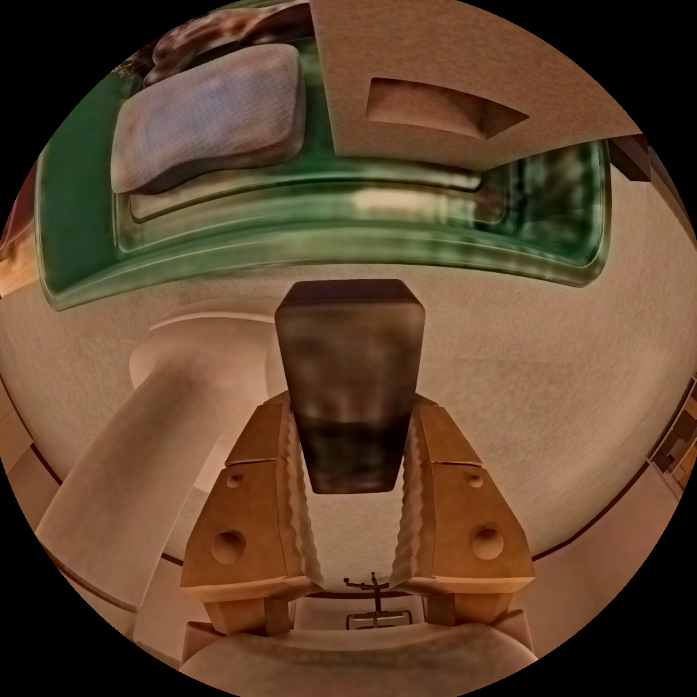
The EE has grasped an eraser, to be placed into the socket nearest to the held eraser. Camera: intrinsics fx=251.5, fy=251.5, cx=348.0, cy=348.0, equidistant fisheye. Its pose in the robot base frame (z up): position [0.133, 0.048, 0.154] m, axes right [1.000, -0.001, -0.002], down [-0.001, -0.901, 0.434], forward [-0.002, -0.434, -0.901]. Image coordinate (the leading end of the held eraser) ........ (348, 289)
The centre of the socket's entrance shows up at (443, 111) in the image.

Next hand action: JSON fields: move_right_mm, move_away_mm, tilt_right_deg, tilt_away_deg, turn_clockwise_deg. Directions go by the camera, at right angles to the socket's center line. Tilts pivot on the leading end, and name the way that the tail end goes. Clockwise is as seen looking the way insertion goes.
{"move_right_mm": 32.6, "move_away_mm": -2.8, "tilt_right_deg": 0, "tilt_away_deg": -5, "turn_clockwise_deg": -1}
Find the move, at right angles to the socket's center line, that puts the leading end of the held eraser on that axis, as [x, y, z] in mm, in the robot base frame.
[31.6, 0.0, 8.6]
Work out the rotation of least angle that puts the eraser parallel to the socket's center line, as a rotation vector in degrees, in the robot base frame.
[-5, 0, -1]
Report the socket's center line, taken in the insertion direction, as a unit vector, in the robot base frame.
[0.00, 1.00, 0.00]
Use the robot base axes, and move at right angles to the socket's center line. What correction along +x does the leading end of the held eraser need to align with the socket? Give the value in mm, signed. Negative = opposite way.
31.6
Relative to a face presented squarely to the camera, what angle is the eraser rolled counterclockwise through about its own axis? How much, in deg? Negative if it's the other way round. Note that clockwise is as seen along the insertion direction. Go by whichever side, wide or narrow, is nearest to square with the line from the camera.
-1
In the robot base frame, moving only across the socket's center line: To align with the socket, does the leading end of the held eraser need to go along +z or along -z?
+z
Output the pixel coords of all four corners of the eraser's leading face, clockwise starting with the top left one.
(292, 281), (403, 278), (424, 303), (274, 307)
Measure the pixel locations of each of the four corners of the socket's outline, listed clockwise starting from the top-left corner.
(371, 77), (531, 116), (485, 140), (364, 120)
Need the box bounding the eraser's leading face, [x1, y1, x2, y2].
[274, 278, 424, 307]
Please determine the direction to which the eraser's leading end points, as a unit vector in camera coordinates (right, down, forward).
[-0.02, -0.86, -0.51]
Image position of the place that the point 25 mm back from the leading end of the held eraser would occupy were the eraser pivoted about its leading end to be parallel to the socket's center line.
(348, 350)
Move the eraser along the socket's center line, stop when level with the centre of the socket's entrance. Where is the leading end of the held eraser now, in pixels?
(348, 112)
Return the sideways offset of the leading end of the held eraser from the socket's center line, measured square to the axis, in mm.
32.8
